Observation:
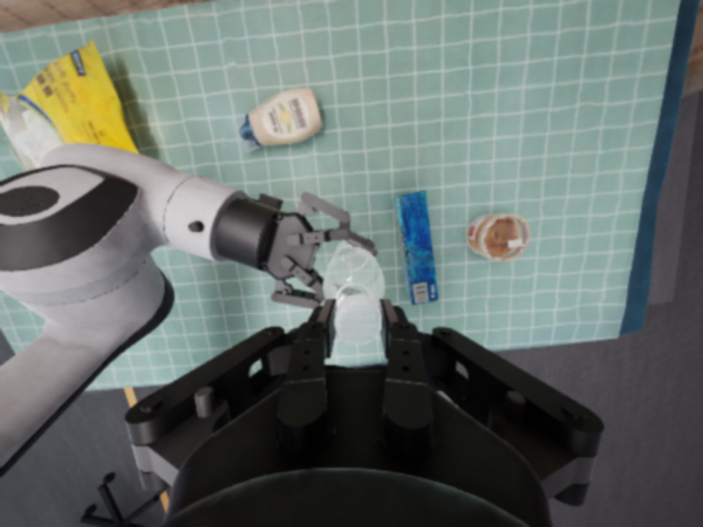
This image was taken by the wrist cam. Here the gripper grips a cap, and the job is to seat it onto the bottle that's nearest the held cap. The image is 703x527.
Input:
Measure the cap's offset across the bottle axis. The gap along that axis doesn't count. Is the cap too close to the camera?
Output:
Yes.

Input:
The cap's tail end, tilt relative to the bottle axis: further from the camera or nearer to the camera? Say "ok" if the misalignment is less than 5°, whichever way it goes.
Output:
ok

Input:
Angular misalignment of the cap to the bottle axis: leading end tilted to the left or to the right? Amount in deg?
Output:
right, 1°

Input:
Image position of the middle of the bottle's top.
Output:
[354, 307]

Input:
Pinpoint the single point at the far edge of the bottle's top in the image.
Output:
[354, 323]

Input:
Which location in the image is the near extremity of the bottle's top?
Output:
[353, 290]

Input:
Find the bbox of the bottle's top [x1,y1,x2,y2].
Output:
[336, 291, 371, 323]

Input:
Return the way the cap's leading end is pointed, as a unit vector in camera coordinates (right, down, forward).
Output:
[0.03, -0.22, 0.98]

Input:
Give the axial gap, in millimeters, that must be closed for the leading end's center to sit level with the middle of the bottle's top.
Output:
Unclear from this far: probably 1 to 19 mm. A closer look would settle it.

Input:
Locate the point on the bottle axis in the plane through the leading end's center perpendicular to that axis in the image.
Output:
[354, 317]

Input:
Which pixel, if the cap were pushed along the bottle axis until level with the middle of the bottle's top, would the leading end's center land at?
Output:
[357, 305]
